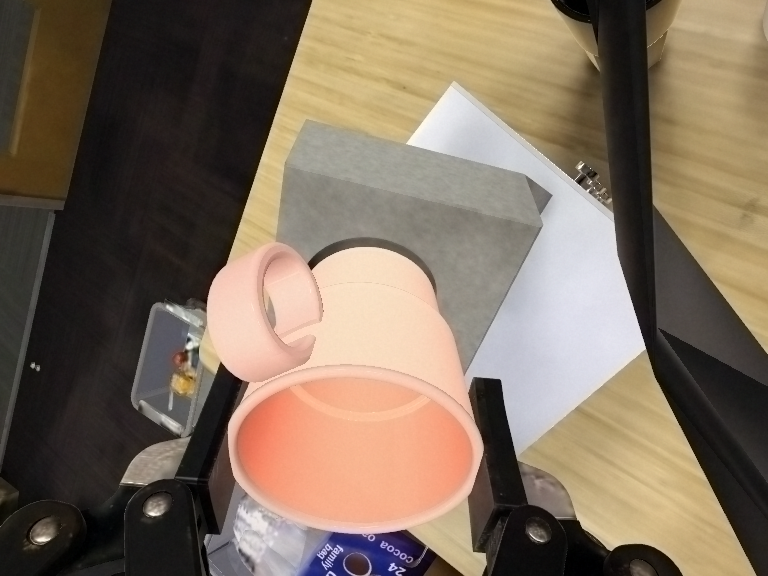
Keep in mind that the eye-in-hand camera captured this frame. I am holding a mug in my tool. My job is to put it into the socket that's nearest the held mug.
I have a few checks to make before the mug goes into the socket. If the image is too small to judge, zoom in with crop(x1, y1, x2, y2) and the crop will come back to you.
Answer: crop(180, 80, 590, 490)
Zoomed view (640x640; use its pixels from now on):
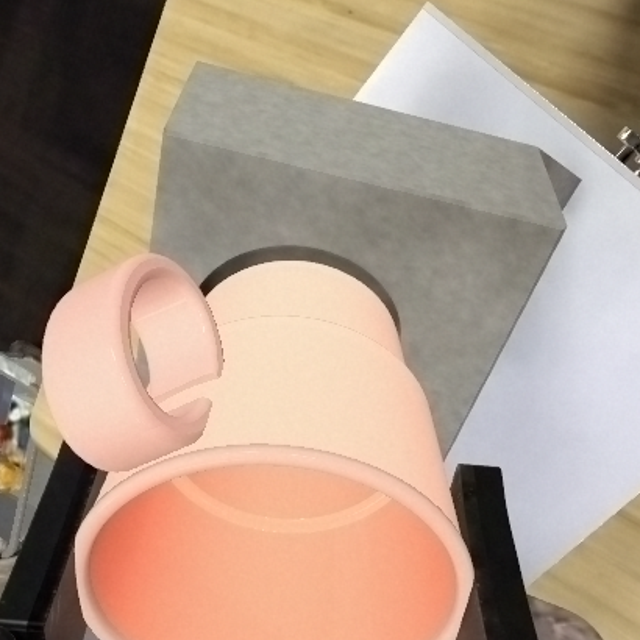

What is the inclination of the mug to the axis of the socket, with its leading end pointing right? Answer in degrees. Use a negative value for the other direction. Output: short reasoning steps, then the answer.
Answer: Leading end at (294,347)
50 mm back along its center line: (278,519)
If it were straight, that would be at (272,533)
The difference has a component of 4.9 px right
At about 5.78 px/mm, that's 4.9 / 5.78 = 0.8 mm
Its tail end leans asin(0.8 / 50) = 1° that way, so its leading end points left
Answer: -1

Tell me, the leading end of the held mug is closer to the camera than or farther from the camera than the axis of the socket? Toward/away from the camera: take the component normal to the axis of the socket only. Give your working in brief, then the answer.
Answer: Leading end at (294,347), socket at (294,335)
Gap along the axis ≈ 10.3 mm
Pushed straight in, it lands at (297,319)
Its miss has a component of 16.4 px closer to the camera
Scale that way ≈ 3.25 px/mm
Offset = 16.4 / 3.25 = 5.0 mm
Answer: Closer

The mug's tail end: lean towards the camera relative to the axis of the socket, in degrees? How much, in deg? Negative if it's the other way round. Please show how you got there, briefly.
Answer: If it were straight, the mug would be seen about 41° from end-on
It's seen about 36° from end-on
Its tail end leans 41 - 36 = 5° closer to the camera, so its leading end points farther from the camera
Answer: 5

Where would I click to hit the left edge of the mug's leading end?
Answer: (190,336)

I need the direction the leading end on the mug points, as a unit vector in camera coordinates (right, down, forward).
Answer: [0.03, -0.57, 0.82]
